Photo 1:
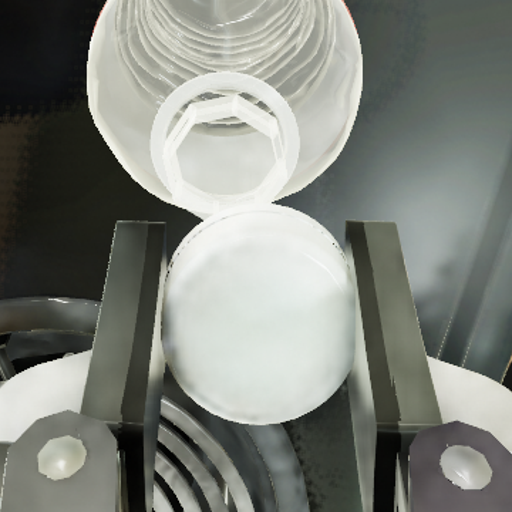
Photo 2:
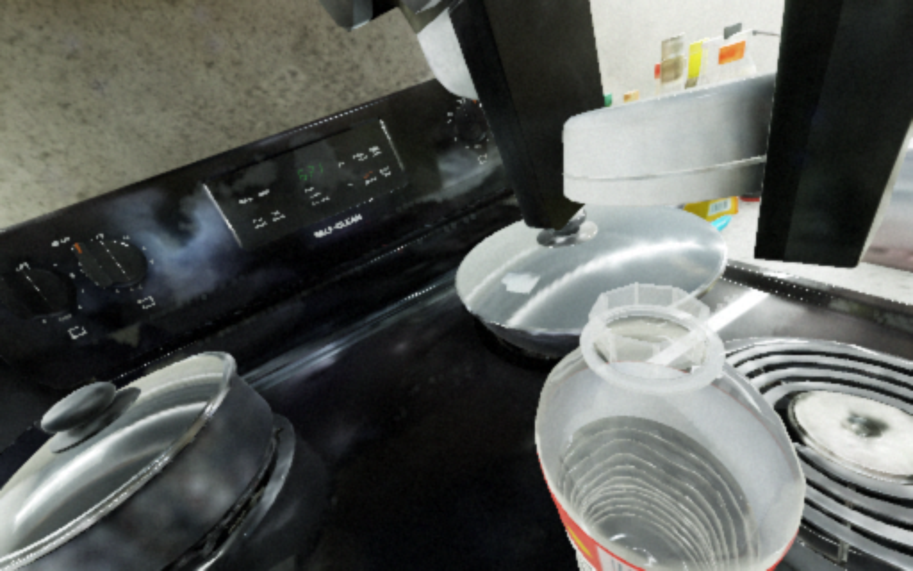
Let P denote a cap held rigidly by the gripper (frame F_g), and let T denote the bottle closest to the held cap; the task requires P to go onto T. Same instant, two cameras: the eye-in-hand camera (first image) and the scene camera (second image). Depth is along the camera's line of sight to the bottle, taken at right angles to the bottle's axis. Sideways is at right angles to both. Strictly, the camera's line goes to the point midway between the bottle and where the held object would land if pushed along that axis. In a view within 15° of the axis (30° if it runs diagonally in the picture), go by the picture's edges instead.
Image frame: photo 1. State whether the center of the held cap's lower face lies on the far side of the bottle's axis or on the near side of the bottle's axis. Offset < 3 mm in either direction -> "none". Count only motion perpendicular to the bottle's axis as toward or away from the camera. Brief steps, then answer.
Photo 1: leading end at [258, 294], bottle at [225, 168]
Photo 2: leading end at [664, 181], bottle at [645, 311]
Let g be the gap along the axis, d the offset away from photo 1's camera, and s the offset to the right in photo 1
s ≈ 5.3 mm
In photo 1 it looks 18.1 mm out along the axis: 0.41 g + 0.91 d - 0.04 s = 18.1
In photo 2 it looks 19.6 mm out along the axis: 0.77 g - 0.58 d - 0.26 s = 19.6
Solving: g = 31.7 mm, d = 5.9 mm
Answer: Far side
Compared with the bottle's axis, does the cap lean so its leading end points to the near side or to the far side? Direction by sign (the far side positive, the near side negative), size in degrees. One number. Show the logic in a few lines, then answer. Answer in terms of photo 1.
If it were straight, the cap would be seen about 32° from end-on
It's seen about 24° from end-on
Its back end leans 32 - 24 = 8° to the near side, so its leading end points to the far side
Answer: 8
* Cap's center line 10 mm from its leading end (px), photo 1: [258, 325]
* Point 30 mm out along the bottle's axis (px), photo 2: [645, 178]
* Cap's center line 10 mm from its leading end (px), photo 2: [670, 106]
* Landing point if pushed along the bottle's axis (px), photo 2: [659, 335]
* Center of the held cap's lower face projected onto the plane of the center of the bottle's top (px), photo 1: [254, 198]
